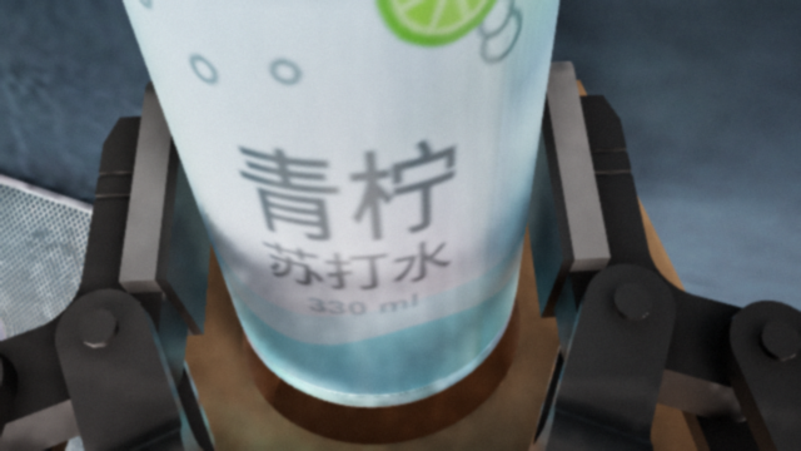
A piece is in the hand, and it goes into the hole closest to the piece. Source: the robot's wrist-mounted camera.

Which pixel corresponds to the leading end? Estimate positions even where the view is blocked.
x=376, y=285

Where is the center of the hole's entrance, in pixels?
x=380, y=317

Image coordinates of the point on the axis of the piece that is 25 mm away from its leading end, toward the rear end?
x=368, y=205

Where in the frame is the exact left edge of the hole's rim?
x=242, y=337

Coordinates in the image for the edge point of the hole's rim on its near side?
x=397, y=442

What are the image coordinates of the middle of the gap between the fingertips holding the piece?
x=364, y=116

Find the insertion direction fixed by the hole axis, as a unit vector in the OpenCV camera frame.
[0.06, 0.69, 0.72]

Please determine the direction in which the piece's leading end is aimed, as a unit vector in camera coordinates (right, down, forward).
[0.03, 0.62, 0.78]

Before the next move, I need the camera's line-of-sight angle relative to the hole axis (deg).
37

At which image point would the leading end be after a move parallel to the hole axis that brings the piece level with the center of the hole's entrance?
x=379, y=303

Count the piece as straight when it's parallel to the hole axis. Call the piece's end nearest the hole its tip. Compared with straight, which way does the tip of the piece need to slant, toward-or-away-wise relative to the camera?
Toward the camera

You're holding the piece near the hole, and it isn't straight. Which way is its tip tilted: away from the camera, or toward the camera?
away

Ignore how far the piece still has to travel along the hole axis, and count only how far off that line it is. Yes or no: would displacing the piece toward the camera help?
Yes

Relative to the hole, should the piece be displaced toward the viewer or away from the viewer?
Toward the viewer

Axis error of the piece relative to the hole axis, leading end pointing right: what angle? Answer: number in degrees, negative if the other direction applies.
-1

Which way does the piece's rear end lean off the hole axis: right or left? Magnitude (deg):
1 deg right

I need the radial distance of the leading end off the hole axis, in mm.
3.7
